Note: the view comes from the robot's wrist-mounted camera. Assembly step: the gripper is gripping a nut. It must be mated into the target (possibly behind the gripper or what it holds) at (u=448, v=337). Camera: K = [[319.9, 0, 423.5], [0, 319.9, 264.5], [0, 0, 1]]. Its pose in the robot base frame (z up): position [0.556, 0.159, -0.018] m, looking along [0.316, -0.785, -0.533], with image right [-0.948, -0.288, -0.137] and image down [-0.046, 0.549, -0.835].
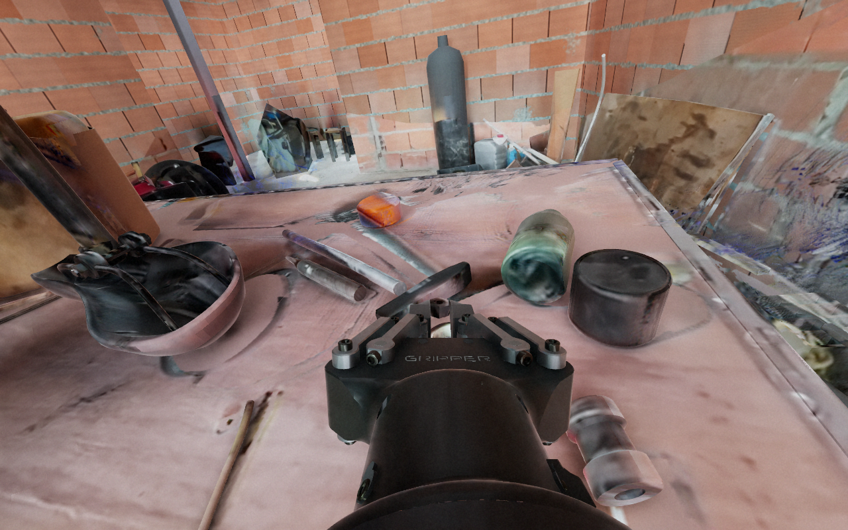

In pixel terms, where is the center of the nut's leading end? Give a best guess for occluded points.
(438, 313)

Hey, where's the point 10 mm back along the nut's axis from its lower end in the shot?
(438, 301)

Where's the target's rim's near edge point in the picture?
(450, 349)

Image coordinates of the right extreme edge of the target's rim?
(465, 335)

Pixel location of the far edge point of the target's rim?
(447, 326)

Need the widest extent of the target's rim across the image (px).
32 px

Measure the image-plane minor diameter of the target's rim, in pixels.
24 px

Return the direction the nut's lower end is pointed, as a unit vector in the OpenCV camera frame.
[0.01, 0.93, 0.36]

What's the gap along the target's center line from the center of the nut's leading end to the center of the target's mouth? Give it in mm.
28.9 mm

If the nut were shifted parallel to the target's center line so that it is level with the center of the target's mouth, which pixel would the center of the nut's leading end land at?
(443, 341)

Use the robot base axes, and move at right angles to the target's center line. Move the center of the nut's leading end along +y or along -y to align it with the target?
-y

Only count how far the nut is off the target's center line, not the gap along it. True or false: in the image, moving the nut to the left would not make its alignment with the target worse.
False

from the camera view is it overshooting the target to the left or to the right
to the left

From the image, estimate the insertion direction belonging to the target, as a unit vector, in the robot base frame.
[0.00, 0.00, -1.00]

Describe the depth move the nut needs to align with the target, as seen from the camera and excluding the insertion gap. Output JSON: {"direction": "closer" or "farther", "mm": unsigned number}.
{"direction": "farther", "mm": 3.7}

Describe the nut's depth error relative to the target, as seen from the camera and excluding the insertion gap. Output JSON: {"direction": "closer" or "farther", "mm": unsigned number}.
{"direction": "closer", "mm": 3.7}

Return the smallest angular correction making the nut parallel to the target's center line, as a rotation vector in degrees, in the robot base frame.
[-13, 3, 0]
